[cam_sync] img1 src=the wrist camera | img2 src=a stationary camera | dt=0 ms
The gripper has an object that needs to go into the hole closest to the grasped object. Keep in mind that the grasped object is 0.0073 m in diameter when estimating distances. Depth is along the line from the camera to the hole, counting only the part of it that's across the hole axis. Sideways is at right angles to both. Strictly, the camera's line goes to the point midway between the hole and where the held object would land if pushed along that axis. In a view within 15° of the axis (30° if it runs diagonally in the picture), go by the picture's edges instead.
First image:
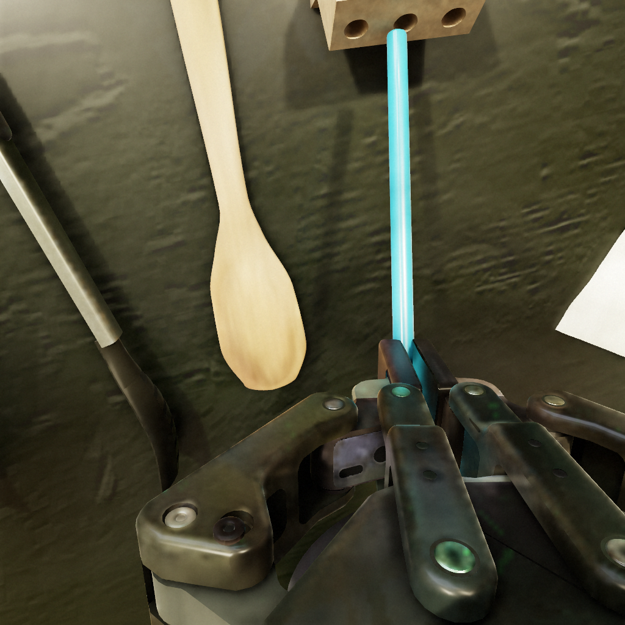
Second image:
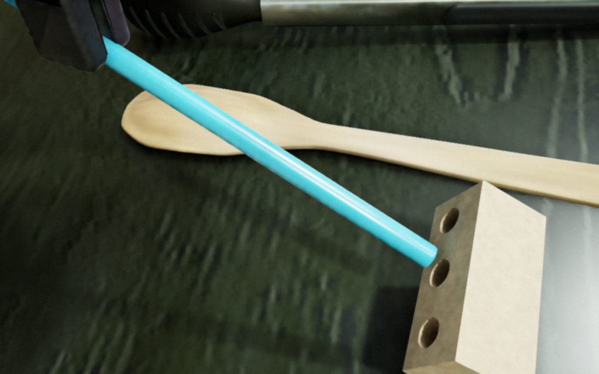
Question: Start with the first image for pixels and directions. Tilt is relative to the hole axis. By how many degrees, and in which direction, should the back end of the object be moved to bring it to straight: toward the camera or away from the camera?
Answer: 2.9°, toward the camera
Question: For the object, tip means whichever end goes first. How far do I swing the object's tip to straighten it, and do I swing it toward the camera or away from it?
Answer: 2.9°, away from the camera
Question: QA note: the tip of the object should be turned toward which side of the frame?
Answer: Left
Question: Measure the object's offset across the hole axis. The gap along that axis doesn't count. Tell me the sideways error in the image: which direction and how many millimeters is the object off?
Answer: Left, 4 mm
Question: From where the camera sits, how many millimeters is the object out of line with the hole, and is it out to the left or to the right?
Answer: 4 mm, to the left
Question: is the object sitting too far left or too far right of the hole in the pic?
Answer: too far left
